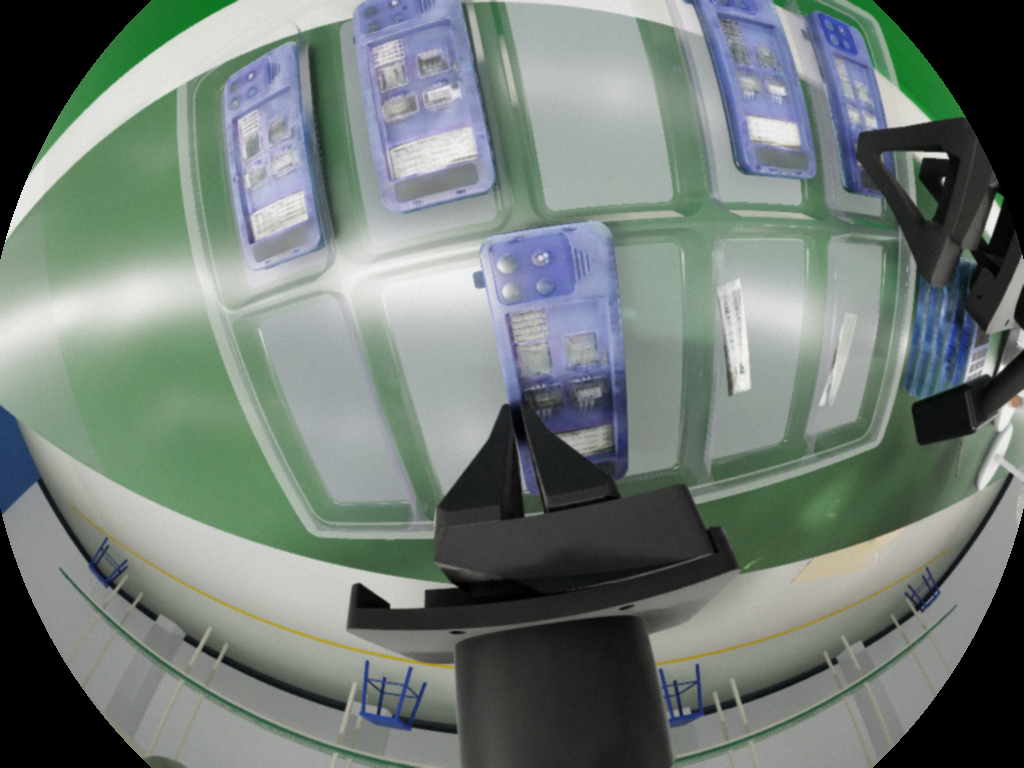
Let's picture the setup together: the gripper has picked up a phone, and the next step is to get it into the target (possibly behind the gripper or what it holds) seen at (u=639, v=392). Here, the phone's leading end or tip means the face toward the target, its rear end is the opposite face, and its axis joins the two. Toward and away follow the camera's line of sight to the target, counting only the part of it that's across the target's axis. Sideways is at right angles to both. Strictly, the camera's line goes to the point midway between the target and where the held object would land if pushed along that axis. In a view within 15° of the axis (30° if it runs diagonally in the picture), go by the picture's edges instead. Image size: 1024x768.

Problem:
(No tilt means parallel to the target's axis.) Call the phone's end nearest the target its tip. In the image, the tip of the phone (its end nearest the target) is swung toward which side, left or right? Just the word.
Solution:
left
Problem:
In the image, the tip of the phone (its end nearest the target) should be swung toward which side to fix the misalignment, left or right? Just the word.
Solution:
right
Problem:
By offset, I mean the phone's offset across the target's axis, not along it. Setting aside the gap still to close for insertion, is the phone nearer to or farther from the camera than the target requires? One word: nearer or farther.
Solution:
nearer
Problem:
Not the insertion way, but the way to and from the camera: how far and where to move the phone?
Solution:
32.8 mm farther from the camera
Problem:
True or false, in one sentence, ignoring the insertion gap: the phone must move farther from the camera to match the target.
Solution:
True, it must move farther from the camera.
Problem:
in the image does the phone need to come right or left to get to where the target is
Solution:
right
